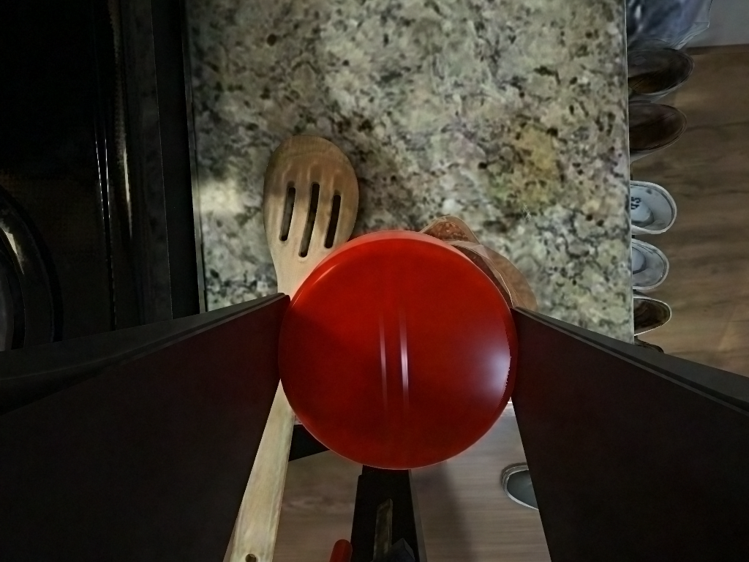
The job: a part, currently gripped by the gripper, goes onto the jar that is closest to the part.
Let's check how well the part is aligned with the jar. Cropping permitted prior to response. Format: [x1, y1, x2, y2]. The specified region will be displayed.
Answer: [110, 122, 550, 562]
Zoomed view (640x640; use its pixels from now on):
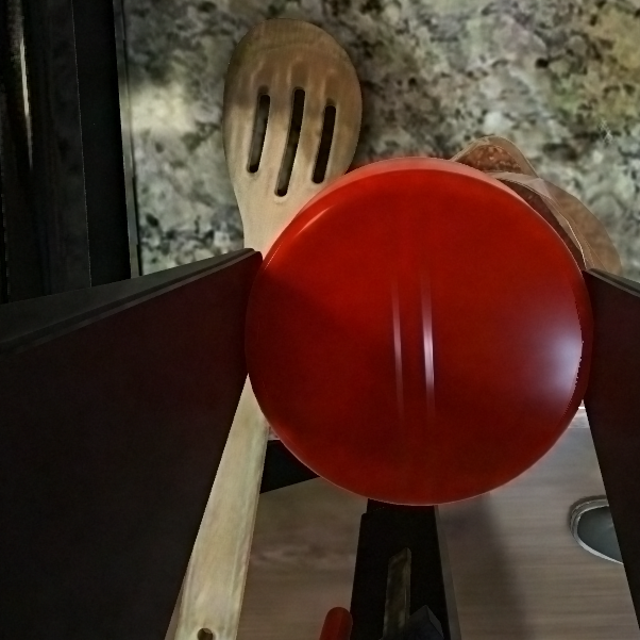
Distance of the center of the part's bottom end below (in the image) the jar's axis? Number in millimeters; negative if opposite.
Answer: 0.5
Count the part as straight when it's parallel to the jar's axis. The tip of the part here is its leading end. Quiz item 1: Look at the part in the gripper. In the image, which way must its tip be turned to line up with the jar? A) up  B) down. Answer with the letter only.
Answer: B
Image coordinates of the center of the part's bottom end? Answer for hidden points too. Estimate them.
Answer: (414, 306)
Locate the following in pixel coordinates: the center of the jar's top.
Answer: (500, 298)
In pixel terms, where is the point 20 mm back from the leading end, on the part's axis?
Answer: (418, 345)
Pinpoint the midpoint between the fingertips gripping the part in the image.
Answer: (411, 277)
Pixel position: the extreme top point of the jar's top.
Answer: (501, 170)
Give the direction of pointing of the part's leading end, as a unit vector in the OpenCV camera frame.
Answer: [0.02, -0.18, 0.98]
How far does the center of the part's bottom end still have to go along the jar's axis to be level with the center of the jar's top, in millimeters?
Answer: Hard to tell when looking along the axis: probably 0 to 14 mm. A side view would help.
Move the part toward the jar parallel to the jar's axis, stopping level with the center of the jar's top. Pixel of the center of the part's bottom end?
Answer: (414, 301)
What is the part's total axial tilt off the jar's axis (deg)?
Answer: 8°
